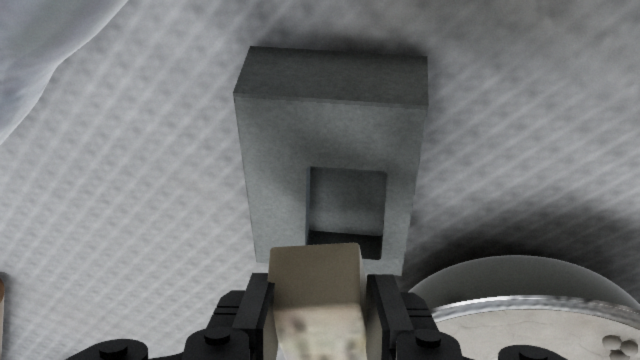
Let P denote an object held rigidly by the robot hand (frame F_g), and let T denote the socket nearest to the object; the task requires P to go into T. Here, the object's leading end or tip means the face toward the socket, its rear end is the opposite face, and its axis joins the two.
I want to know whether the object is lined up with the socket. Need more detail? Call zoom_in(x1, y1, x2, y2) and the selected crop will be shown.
zoom_in(180, 60, 480, 360)
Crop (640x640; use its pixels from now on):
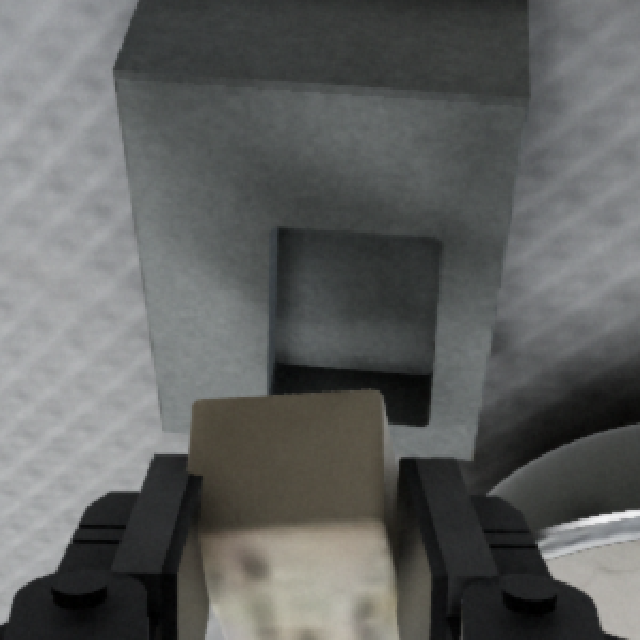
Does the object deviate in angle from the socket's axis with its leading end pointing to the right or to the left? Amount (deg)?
6 deg left
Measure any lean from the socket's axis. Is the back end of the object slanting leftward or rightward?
It slants rightward.
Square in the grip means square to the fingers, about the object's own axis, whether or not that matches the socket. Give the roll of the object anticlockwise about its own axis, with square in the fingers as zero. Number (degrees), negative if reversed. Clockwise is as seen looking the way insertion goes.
+8
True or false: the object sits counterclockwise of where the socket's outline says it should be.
True.
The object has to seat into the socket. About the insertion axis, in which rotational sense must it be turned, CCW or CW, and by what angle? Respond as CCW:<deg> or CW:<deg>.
CW:7
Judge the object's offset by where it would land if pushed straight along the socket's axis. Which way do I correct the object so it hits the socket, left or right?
right
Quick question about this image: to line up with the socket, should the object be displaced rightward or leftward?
It should be displaced rightward.
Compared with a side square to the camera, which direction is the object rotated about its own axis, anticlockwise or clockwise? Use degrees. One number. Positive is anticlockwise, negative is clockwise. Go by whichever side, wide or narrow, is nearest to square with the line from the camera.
+8
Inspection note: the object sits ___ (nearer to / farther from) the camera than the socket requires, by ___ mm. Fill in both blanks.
Nearer to, 2.7 mm
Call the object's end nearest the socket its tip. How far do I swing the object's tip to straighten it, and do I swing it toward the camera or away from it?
7°, away from the camera
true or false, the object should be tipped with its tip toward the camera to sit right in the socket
false
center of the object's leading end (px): (305, 471)
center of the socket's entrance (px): (350, 333)
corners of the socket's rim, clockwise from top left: (260, 224), (449, 238), (428, 427), (267, 413)
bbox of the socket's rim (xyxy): [260, 224, 449, 427]
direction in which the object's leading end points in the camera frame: [0.02, -0.80, 0.60]
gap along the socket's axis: 28.0 mm
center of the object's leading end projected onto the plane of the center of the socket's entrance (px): (325, 318)
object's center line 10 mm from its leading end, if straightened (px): (296, 536)
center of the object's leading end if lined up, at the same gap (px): (332, 487)
